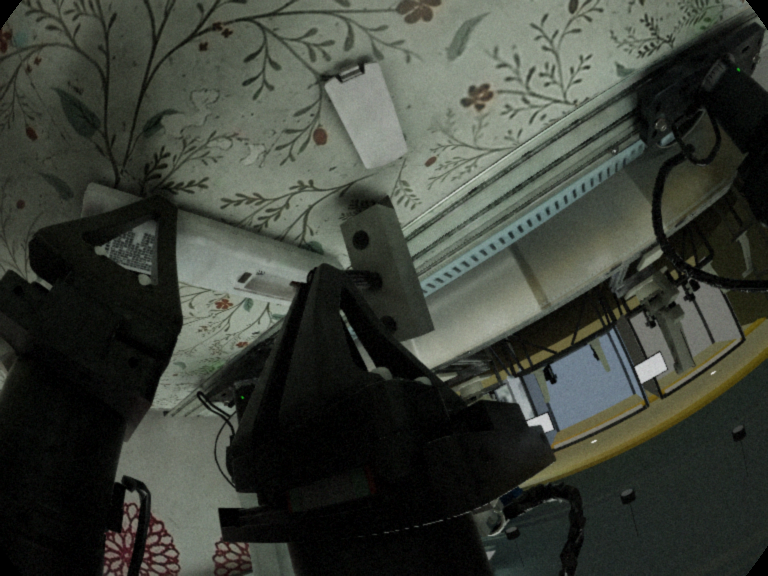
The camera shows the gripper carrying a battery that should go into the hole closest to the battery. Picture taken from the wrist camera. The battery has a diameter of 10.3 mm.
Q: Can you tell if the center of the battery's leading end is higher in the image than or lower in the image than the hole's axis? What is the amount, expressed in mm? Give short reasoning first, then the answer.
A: Leading end at (365, 279), hole at (373, 282)
Gap along the axis ≈ 2.7 mm
Pushed straight in, it lands at (368, 278)
Its miss has a component of 3.5 px up in the image
Scale that way ≈ 1.8 px/mm
Offset = 3.5 / 1.8 = 1.9 mm
Answer: 1.9 mm higher
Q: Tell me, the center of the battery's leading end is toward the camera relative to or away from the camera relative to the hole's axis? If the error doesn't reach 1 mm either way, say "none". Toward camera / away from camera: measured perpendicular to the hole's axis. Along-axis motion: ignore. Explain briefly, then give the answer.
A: Leading end at (365, 279), hole at (373, 282)
Gap along the axis ≈ 2.7 mm
Pushed straight in, it lands at (368, 278)
Its miss has a component of 4.8 px away from the camera
Scale that way ≈ 1.5 px/mm
Offset = 4.8 / 1.5 = 3.2 mm
Answer: Away
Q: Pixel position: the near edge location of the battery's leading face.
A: (373, 278)
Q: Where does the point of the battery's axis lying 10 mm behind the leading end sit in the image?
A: (355, 279)
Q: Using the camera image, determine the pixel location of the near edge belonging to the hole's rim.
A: (382, 281)
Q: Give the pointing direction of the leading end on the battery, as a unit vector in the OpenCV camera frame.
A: [0.47, -0.04, 0.88]
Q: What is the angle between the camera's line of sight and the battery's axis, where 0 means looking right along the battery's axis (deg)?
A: 31
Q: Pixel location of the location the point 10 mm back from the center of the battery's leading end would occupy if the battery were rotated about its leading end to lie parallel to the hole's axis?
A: (355, 279)
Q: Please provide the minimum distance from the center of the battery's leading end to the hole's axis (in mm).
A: 3.8
